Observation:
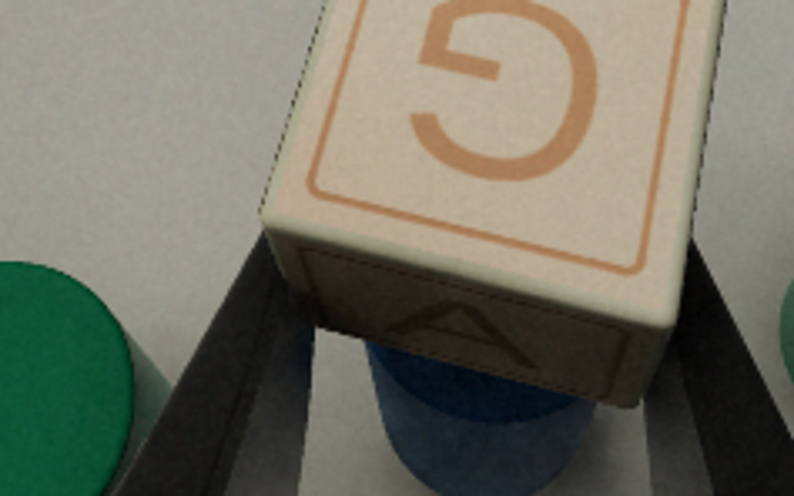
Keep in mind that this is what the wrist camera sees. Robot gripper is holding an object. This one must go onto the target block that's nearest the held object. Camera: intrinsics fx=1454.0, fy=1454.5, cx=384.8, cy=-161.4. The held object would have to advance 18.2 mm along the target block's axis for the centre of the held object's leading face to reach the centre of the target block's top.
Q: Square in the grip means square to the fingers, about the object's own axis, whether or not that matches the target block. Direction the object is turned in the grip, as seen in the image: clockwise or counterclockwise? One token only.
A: clockwise
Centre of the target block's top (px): (493, 271)
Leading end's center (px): (498, 213)
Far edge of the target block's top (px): (505, 134)
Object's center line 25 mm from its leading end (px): (510, 111)
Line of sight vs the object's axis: 17°
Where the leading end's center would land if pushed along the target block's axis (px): (493, 268)
